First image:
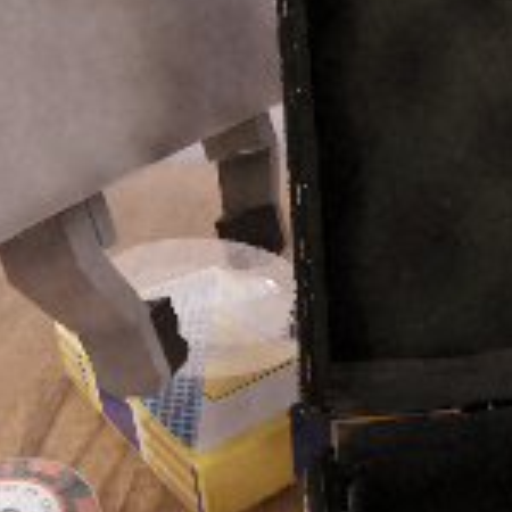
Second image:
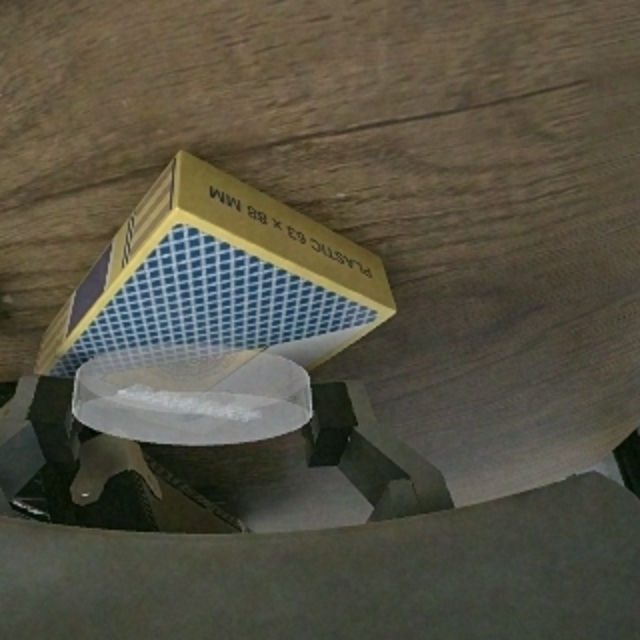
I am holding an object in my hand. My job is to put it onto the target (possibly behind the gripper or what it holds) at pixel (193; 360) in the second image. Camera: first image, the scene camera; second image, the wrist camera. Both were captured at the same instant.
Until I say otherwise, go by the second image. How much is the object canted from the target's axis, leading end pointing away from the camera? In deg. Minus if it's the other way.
-10.2
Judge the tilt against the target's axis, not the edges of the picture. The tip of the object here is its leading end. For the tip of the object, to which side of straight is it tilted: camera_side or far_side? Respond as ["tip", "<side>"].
["tip", "camera_side"]
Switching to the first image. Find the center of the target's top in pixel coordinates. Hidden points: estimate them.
x=209, y=339
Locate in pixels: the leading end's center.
x=203, y=314
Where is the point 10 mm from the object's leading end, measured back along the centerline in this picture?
x=205, y=283
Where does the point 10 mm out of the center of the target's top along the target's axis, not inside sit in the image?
x=206, y=308
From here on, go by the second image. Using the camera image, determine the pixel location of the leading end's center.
x=192, y=386
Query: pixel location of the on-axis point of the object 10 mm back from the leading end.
x=192, y=422
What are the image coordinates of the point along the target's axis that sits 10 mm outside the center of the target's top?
x=193, y=393
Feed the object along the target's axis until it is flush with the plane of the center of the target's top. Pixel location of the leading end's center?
x=192, y=359
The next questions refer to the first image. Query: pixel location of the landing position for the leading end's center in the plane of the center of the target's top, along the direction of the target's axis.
x=206, y=339
